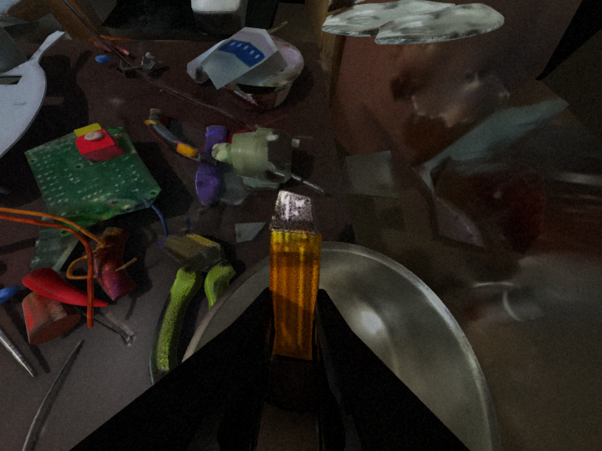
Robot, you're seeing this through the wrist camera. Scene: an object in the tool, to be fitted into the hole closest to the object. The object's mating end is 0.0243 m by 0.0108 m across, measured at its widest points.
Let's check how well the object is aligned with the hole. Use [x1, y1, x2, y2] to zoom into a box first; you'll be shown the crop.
[140, 130, 430, 420]
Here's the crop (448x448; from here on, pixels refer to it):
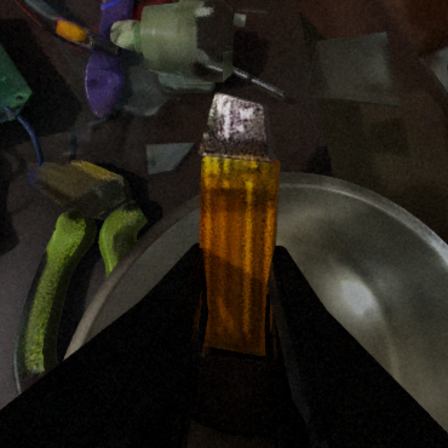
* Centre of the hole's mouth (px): x=244, y=343
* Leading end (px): x=233, y=339
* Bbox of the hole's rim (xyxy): [204, 327, 283, 363]
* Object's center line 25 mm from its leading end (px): x=238, y=271
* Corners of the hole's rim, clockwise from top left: x=211, y=327, x=280, y=334, x=283, y=363, x=204, y=354
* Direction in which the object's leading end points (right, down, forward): [-0.08, 0.99, 0.11]
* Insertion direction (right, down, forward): [-0.07, 1.00, 0.07]
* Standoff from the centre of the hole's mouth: 4.7 mm
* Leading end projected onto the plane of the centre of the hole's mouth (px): x=232, y=353

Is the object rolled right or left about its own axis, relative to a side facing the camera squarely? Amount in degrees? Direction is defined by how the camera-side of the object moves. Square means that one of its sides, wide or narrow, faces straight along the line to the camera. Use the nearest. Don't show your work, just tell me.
Left, 11°

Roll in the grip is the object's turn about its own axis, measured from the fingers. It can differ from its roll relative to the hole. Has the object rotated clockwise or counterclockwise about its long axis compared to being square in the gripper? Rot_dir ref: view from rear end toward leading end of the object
Clockwise

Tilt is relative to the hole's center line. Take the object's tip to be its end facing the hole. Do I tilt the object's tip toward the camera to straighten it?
Yes.

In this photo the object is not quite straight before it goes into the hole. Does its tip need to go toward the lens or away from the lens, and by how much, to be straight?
Toward the lens, 3°

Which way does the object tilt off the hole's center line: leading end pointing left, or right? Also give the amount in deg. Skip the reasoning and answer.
0°

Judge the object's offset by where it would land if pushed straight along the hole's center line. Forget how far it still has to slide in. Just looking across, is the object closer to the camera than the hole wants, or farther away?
closer

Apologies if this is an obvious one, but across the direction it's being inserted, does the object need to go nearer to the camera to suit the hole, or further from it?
further

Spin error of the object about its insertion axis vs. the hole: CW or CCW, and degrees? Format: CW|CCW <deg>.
CW 8

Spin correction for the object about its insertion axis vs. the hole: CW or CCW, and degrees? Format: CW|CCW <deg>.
CCW 8

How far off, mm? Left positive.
4.0 mm

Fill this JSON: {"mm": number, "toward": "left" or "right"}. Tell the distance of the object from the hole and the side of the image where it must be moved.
{"mm": 4.0, "toward": "right"}
